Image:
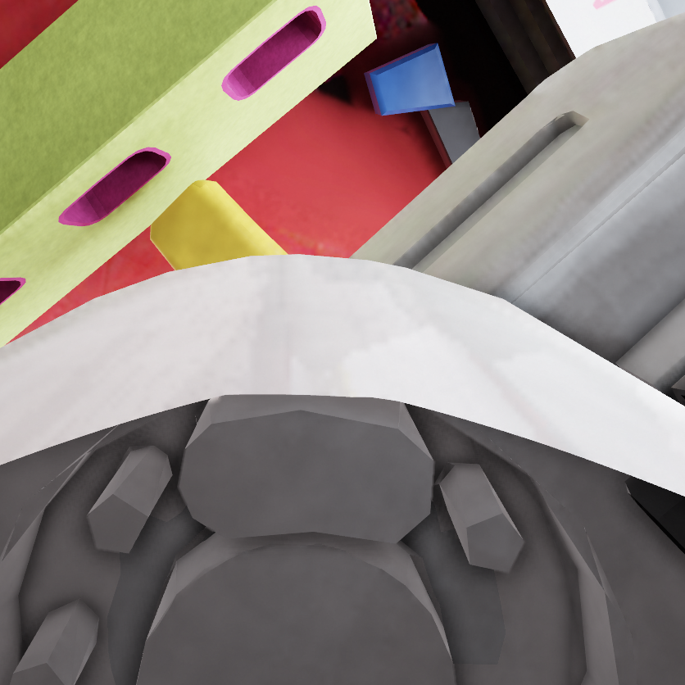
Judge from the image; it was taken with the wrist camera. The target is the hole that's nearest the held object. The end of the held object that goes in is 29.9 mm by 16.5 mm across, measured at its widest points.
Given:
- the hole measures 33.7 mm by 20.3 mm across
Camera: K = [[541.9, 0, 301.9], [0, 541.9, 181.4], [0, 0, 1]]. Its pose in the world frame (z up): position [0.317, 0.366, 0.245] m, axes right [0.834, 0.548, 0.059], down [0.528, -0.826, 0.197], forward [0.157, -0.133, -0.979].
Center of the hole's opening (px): [116, 188]
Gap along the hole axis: 12.1 mm
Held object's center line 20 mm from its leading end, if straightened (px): [211, 252]
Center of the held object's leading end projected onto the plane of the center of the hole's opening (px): [157, 174]
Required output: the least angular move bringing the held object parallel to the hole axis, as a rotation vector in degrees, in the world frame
[-1, -9, -3]
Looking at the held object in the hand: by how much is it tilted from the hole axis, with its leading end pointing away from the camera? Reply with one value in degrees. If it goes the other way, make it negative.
-7
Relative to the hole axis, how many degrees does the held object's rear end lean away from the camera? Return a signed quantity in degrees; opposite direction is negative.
7
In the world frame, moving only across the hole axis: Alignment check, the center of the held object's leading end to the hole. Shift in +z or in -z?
+z
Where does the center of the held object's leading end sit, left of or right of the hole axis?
Right
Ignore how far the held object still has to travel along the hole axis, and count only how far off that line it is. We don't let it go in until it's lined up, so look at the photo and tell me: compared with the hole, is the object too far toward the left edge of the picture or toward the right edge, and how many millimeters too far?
Toward the right edge, 12.9 mm
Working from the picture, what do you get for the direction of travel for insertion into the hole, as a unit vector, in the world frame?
[-0.86, 0.27, -0.43]
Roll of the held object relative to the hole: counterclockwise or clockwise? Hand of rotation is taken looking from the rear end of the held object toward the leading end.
Counterclockwise
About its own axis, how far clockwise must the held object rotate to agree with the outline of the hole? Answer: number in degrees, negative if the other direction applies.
7
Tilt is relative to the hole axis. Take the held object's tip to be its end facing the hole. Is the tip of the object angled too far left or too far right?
Too far left
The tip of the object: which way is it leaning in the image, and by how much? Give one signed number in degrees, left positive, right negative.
6°
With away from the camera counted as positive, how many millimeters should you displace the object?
-7.5 mm
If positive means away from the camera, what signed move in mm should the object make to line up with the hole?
-7.5 mm
